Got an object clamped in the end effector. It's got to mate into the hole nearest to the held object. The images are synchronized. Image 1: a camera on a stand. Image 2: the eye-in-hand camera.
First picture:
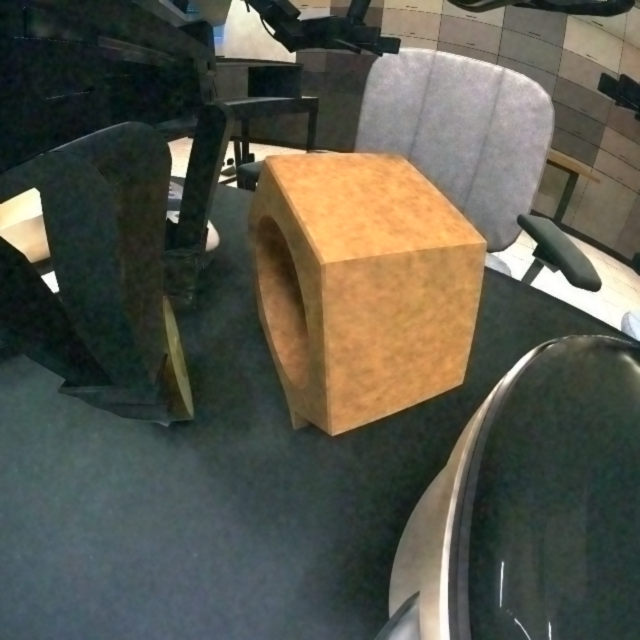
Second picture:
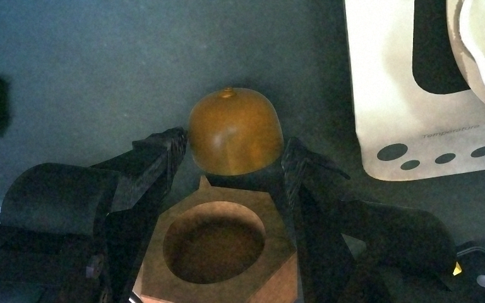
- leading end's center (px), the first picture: [181, 355]
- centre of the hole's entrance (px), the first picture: [277, 302]
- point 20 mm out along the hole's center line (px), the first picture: [207, 316]
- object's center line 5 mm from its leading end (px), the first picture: [168, 358]
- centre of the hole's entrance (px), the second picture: [214, 235]
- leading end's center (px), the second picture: [238, 148]
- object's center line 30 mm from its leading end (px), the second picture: [228, 92]
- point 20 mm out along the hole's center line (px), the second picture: [206, 207]
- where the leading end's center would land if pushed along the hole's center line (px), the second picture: [245, 195]
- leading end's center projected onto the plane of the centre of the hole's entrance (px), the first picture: [267, 336]

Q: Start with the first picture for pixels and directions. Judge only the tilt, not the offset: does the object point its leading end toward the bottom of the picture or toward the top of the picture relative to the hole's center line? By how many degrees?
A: 0°

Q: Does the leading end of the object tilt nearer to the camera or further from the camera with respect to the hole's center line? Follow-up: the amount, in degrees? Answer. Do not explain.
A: further, 1°

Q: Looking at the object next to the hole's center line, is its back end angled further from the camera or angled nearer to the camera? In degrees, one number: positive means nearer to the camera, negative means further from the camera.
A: 1

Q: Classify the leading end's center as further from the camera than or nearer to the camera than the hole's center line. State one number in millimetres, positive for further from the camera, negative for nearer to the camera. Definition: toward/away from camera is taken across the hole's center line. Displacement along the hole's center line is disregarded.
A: 28.9

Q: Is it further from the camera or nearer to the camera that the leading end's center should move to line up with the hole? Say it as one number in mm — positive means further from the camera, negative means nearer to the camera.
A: -28.9

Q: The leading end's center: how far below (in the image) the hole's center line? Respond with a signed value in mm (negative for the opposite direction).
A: 10.0

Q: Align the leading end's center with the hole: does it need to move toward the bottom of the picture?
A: no

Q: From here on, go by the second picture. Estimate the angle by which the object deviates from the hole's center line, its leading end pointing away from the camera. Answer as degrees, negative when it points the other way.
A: 1
